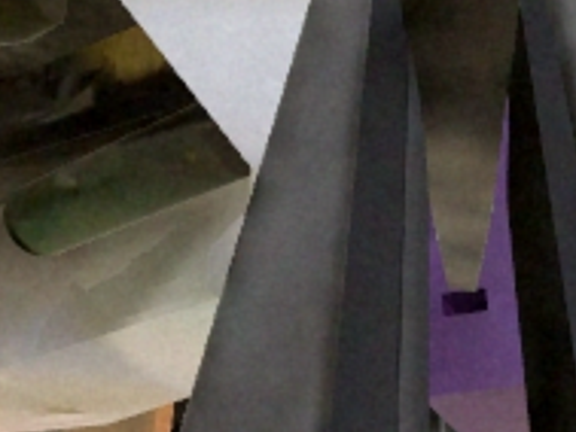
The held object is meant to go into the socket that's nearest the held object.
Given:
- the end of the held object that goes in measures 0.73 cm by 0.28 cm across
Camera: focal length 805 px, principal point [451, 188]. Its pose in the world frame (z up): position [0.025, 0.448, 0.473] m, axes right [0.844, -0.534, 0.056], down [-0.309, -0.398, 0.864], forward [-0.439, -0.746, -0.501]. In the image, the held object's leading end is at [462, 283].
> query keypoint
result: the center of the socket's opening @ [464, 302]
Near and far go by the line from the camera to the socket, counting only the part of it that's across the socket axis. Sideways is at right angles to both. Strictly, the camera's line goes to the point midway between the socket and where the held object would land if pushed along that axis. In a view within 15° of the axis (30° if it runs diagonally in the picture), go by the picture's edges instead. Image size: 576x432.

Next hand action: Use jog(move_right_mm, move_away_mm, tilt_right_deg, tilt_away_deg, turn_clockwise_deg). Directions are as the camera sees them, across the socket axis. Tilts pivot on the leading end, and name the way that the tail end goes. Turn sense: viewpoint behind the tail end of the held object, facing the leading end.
jog(-1.7, 1.2, -5, 18, -14)

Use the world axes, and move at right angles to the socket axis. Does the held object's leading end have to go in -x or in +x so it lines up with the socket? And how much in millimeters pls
1.9 mm -x

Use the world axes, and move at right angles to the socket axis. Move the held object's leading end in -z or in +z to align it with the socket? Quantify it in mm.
0.3 mm -z

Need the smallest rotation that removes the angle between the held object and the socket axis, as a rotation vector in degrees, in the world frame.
[-13, 4, 12]

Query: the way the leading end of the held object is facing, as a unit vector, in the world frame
[-0.50, -0.83, -0.24]

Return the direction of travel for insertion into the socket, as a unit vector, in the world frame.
[-0.32, -0.95, 0.00]

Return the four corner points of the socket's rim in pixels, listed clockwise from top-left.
[441, 293], [485, 287], [487, 310], [442, 317]

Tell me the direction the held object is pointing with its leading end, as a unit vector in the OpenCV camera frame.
[0.01, 0.28, 0.96]

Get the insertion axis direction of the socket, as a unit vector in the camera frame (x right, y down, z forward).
[0.24, 0.48, 0.85]

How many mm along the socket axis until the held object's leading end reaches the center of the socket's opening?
10.8 mm

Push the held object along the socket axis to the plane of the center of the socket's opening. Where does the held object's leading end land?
[473, 302]
